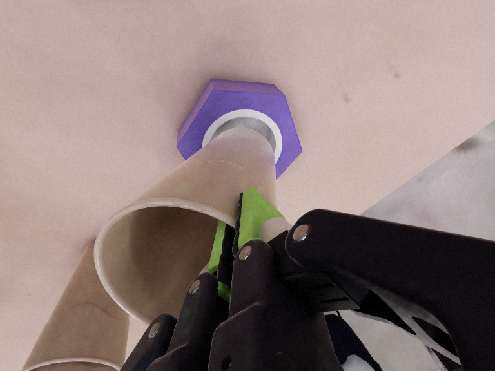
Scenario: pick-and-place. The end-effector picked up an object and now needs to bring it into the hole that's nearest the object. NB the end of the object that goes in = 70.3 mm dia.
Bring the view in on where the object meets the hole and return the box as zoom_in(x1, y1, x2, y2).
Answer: zoom_in(170, 90, 440, 360)
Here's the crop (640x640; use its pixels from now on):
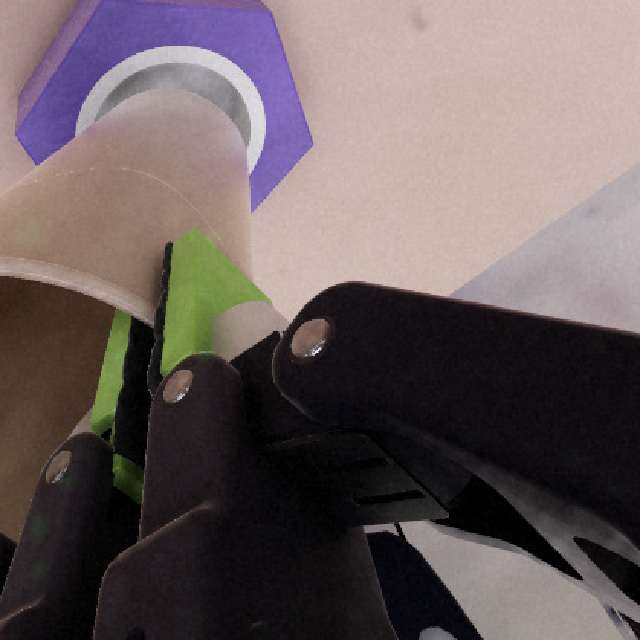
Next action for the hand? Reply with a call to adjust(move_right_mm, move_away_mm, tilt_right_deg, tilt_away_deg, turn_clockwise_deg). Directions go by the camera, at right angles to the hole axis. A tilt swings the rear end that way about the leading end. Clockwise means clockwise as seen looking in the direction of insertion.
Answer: adjust(4.2, -4.0, 16, 14, 0)
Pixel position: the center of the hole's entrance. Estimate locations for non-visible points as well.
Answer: (172, 140)
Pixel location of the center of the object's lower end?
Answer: (170, 164)
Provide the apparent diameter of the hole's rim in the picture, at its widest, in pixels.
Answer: 161 px
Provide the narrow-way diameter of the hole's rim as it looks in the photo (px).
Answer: 142 px
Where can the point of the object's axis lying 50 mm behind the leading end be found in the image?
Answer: (146, 215)
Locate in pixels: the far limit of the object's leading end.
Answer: (188, 232)
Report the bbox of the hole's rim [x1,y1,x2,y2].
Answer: [91, 62, 250, 207]
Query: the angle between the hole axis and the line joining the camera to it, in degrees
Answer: 29 degrees
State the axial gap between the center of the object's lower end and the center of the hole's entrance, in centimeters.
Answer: 1.2 cm
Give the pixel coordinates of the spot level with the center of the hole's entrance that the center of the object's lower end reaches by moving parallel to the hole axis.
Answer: (166, 150)
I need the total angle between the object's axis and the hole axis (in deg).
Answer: 21 degrees
